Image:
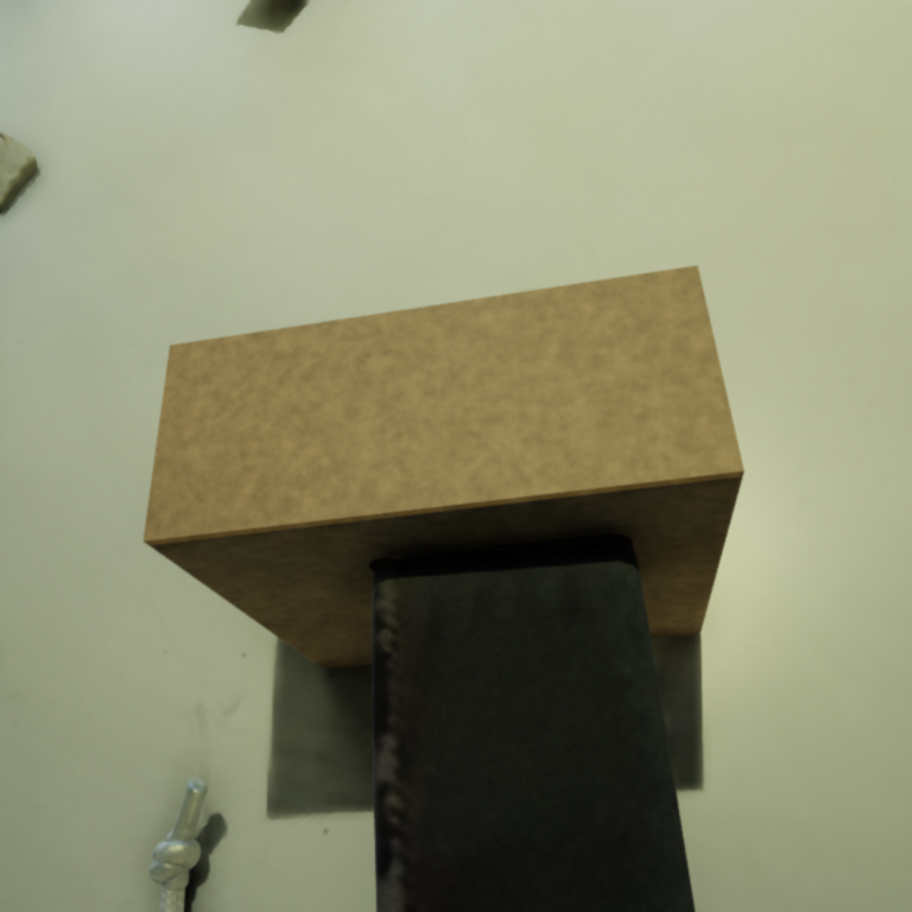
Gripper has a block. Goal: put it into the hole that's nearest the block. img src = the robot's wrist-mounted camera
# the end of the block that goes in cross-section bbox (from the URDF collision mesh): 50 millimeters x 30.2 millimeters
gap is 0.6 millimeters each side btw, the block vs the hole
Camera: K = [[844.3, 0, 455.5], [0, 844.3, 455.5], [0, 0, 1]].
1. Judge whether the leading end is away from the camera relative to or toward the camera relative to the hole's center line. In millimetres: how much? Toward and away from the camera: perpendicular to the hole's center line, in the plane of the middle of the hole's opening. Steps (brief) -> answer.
Leading end at (506, 566), hole at (507, 572)
Gap along the axis ≈ 0.1 mm
Pushed straight in, it lands at (506, 566)
Its miss has a component of 6.3 px toward the camera
Scale that way ≈ 1.71 px/mm
Offset = 6.3 / 1.71 = 3.7 mm
Answer: toward, 3.7 mm

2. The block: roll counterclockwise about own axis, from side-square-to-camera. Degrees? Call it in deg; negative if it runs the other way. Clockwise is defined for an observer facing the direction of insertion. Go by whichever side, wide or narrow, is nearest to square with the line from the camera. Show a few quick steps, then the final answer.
Across its leading end, its midline runs from (391, 579) to (625, 554)
Square to the camera, that would run from (389, 576) to (624, 557)
So it's rolled about 4° counterclockwise
Answer: +4

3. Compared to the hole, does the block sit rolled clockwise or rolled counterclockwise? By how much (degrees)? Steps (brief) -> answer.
Across its leading end, its midline runs from (391, 579) to (625, 554)
Matched to the hole, that would run from (392, 579) to (625, 553)
So it's rolled about 1° clockwise
Answer: clockwise, 1 degree

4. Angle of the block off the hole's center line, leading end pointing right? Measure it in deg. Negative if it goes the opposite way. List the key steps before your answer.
Leading end at (506, 566)
50 mm back along its center line: (530, 845)
If it were straight, that would be at (527, 845)
The difference has a component of 3.2 px right
At about 5.89 px/mm, that's 3.2 / 5.89 = 0.5 mm
Its back end leans asin(0.5 / 50) = 1° that way, so its leading end points left
Answer: -1
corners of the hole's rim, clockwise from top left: (363, 559), (636, 529), (635, 584), (402, 607)
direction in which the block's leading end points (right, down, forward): [-0.06, -0.89, 0.45]
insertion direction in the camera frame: [-0.04, -0.89, 0.46]
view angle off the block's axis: 71 degrees
